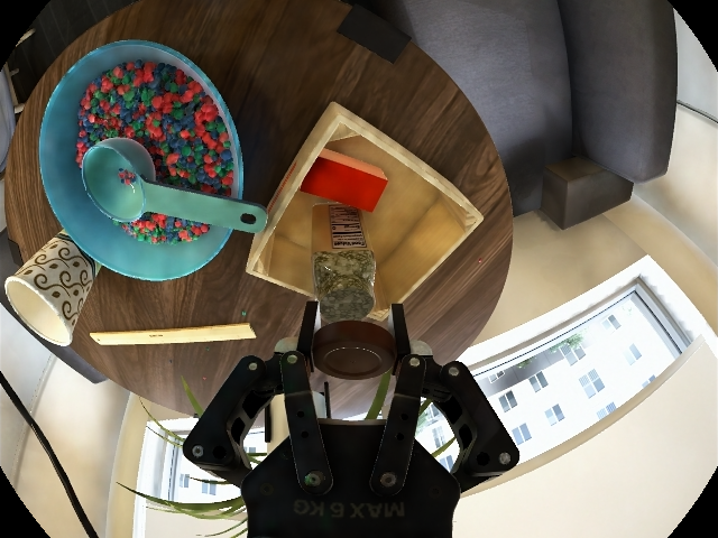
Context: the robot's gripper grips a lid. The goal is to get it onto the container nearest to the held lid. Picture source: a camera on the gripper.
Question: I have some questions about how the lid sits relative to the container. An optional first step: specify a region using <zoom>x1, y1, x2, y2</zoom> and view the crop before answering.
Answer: <zoom>320, 270, 450, 400</zoom>
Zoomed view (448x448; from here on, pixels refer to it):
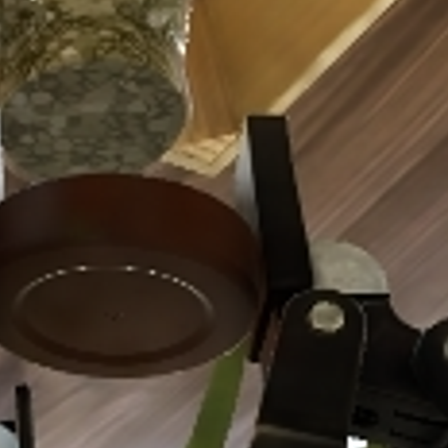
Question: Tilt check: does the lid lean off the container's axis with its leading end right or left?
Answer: Right
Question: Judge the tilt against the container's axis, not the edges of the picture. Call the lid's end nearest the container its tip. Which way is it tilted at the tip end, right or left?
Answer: right
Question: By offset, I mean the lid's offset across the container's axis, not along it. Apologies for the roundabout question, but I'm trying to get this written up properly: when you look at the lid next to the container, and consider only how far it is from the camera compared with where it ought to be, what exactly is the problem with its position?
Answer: It's too close to the camera
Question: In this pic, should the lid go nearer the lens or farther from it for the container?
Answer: Farther
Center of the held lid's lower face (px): (116, 256)
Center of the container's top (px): (92, 131)
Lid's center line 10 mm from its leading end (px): (113, 310)
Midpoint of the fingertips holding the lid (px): (118, 140)
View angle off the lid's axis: 57°
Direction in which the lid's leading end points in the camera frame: [0.03, -0.66, 0.75]
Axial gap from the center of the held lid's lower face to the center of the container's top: 28.6 mm
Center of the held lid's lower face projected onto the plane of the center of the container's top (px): (96, 123)
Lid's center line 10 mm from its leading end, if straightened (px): (124, 309)
